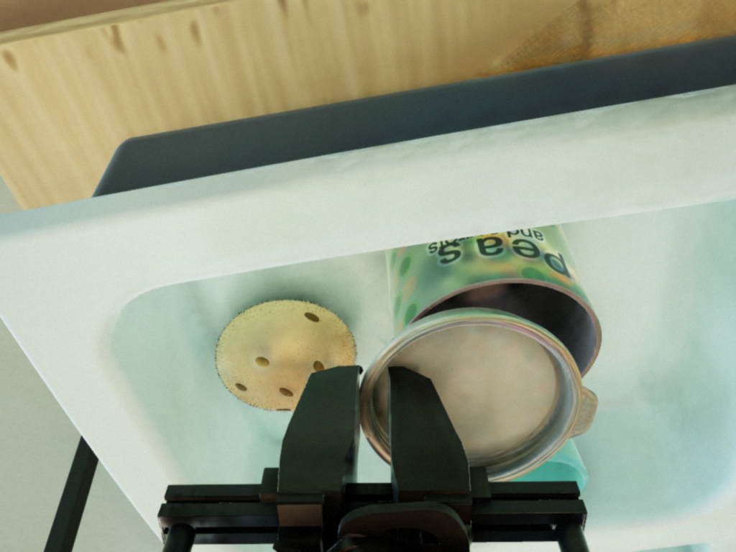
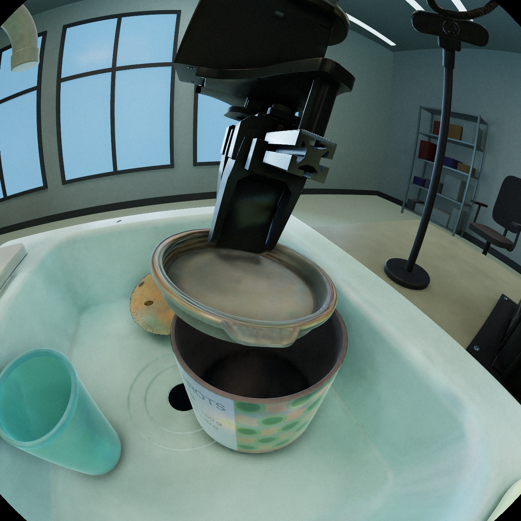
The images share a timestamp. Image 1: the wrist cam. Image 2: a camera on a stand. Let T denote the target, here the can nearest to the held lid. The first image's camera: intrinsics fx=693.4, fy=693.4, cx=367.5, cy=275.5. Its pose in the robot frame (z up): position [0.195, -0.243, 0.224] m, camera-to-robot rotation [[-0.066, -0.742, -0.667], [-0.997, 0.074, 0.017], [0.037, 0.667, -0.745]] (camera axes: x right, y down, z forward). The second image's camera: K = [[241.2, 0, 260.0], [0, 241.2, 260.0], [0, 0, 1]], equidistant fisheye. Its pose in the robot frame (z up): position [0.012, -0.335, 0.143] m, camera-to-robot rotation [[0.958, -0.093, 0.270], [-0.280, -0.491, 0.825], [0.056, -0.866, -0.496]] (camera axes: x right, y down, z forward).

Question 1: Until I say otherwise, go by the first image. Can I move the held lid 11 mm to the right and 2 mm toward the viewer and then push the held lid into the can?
No. Swing the held lid's back end 12 deg away from the viewer, pivoting on its leading end. Then make that move, and guide it straight in.
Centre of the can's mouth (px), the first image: (497, 355)
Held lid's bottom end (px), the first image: (466, 388)
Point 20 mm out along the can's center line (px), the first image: (510, 408)
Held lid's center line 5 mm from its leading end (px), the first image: (468, 399)
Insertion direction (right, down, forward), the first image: [-0.04, -0.67, 0.74]
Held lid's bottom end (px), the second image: (242, 286)
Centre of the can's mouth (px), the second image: (260, 322)
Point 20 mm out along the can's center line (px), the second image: (263, 275)
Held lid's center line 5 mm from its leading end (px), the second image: (245, 274)
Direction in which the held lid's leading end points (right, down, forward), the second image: [-0.25, 0.88, 0.41]
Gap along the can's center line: 9 mm
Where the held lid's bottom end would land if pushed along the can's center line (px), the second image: (242, 304)
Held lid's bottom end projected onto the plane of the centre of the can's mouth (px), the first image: (462, 366)

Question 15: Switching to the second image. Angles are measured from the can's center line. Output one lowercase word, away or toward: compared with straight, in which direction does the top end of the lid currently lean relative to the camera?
away

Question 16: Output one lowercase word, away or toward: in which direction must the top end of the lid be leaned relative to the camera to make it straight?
toward

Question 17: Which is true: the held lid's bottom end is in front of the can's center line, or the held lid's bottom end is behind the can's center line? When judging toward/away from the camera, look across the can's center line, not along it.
Behind

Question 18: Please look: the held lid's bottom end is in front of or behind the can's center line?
Behind
